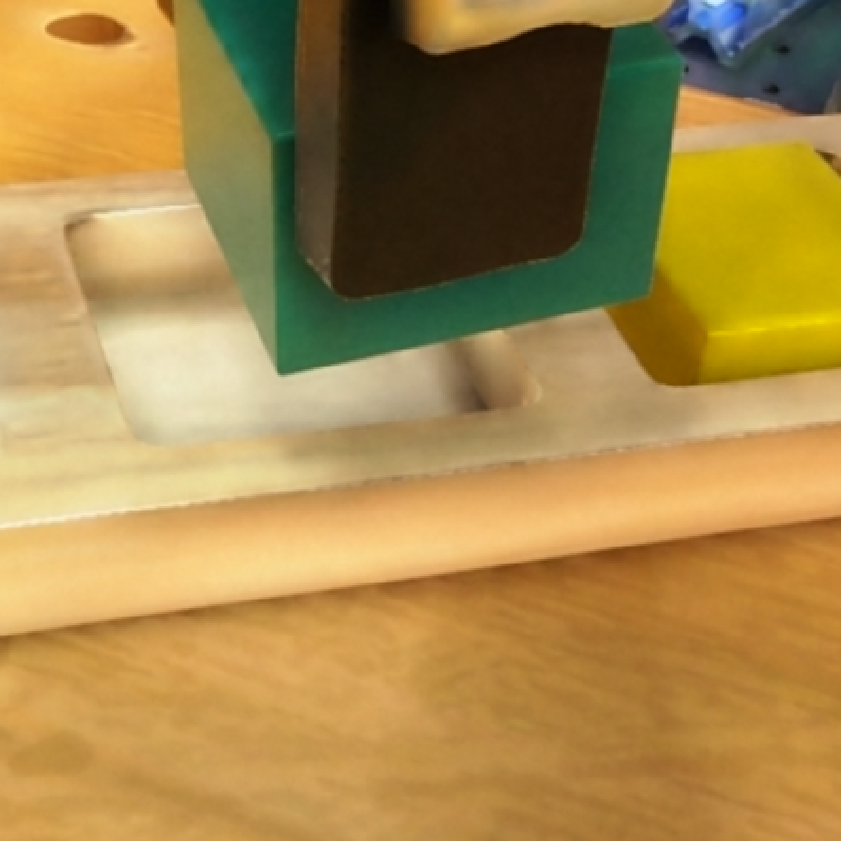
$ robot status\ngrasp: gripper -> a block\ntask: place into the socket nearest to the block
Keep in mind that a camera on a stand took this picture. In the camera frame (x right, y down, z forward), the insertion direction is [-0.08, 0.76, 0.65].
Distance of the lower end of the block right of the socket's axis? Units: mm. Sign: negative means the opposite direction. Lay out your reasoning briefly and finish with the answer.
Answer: Bottom at (407, 232), socket at (292, 307)
Gap along the axis ≈ 14.3 mm
Pushed straight in, it lands at (390, 359)
Its miss has a component of 102.5 px right
Scale that way ≈ 10.34 px/mm
Offset = 102.5 / 10.34 = 9.9 mm
Answer: 9.9
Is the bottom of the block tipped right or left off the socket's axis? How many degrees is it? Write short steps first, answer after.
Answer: Bottom at (407, 232)
10 mm back along its center line: (409, 139)
If it were straight, that would be at (420, 135)
The difference has a component of 10.2 px left
At about 11.51 px/mm, that's 10.2 / 11.51 = 0.9 mm
Its top leans asin(0.9 / 10) = 5° that way, so its bottom points right
Answer: 5° right
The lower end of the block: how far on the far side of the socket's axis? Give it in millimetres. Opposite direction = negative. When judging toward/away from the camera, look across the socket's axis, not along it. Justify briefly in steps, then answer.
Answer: Bottom at (407, 232), socket at (292, 307)
Gap along the axis ≈ 14.3 mm
Pushed straight in, it lands at (390, 359)
Its miss has a component of 40.9 px toward the camera
Scale that way ≈ 6.03 px/mm
Offset = 40.9 / 6.03 = 6.8 mm
Answer: -6.8
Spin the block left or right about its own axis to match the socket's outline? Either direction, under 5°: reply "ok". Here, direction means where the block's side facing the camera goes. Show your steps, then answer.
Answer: Across its bottom, its midline runs from (226, 268) to (581, 197)
Matched to the socket, that would run from (225, 265) to (582, 200)
So it's rolled about 1° right
Answer: ok
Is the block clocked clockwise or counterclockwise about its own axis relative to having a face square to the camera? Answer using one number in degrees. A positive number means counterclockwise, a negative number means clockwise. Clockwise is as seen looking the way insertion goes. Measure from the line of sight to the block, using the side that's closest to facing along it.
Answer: 20
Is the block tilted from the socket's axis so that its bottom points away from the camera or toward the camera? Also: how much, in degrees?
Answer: 4° away
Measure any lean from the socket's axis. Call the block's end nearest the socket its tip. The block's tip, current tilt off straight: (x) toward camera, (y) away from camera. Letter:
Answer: y
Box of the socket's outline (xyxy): [58, 188, 550, 451]
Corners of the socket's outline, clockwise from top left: (58, 219), (421, 188), (550, 403), (135, 451)
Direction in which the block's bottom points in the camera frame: [0.02, 0.72, 0.70]
